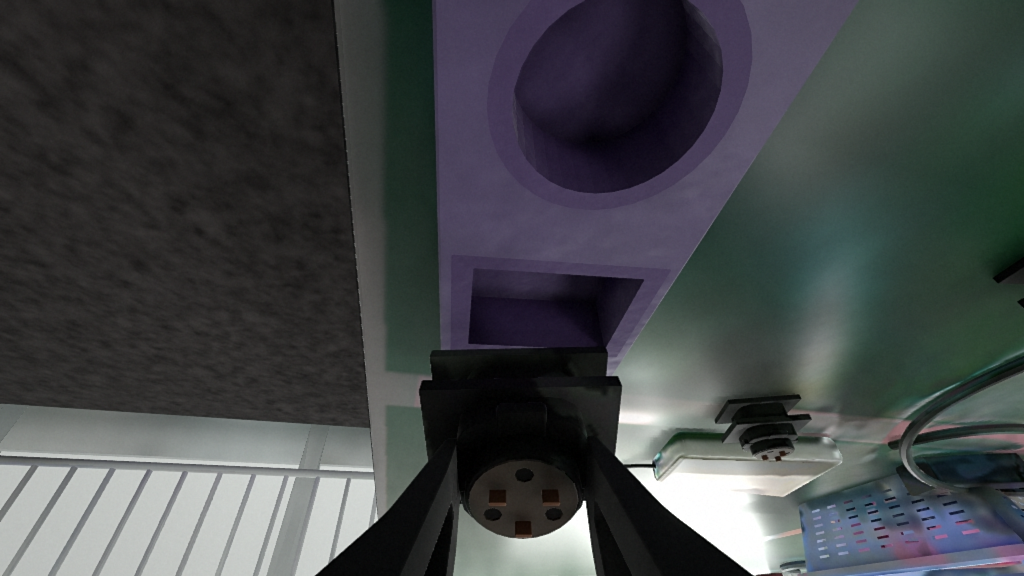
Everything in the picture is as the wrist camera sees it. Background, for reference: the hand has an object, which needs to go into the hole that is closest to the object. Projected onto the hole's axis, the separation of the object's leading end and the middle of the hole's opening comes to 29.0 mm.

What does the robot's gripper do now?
Swing the object's tail end 27 deg away from the camera, pivoting on its leading end. Twist it 8 deg clockwise, as seen from its tail end. Move the object 11.5 mm right and 6.6 mm toward the camera. Then slide it straight in.
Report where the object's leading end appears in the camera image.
[519, 403]
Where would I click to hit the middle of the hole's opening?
[547, 314]
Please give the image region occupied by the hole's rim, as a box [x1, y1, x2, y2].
[467, 268, 644, 350]
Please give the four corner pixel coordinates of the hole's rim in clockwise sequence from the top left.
[473, 268], [644, 279], [604, 350], [467, 344]
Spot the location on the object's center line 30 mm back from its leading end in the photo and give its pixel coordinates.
[522, 481]
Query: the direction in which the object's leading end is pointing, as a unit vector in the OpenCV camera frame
[-0.01, -0.39, 0.92]
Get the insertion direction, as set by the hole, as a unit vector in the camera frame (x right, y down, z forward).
[-0.02, -0.77, 0.64]
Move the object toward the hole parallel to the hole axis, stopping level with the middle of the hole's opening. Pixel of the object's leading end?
[516, 327]
